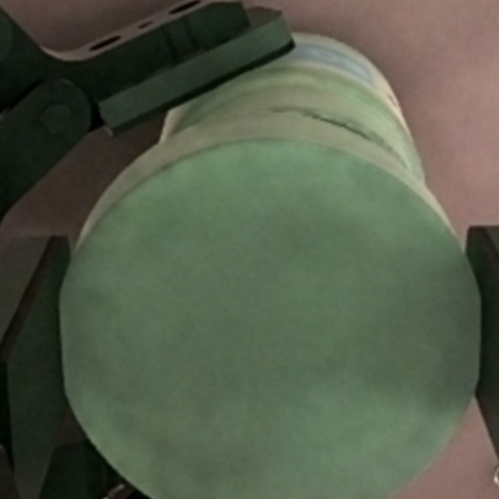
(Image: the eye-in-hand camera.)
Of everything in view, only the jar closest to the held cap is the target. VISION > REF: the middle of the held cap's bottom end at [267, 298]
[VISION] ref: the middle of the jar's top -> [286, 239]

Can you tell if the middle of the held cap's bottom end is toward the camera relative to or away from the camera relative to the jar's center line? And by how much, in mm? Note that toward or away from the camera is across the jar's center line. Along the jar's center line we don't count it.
4 mm toward
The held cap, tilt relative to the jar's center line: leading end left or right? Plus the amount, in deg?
0 degrees
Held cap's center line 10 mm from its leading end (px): [267, 333]
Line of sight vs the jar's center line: 24 degrees
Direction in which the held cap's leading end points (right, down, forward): [0.00, -0.21, 0.98]
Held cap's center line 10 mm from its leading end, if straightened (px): [267, 334]
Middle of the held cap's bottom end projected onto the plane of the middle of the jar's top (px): [266, 215]
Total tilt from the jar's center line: 1 degree
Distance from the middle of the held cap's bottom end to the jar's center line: 5 mm
